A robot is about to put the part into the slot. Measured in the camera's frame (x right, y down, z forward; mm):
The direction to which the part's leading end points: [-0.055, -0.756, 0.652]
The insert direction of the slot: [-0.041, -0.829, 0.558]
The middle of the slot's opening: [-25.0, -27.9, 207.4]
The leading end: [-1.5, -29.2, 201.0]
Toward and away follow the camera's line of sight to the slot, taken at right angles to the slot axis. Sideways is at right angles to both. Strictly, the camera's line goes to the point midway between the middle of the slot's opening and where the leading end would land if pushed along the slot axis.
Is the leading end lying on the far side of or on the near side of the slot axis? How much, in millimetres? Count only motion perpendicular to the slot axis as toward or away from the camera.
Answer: Near side, 7.2 mm

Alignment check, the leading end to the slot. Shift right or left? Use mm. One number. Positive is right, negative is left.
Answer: -23.1

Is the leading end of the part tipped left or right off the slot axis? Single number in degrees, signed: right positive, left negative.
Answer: -0.5

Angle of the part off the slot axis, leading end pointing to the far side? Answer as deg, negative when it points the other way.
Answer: +6.9
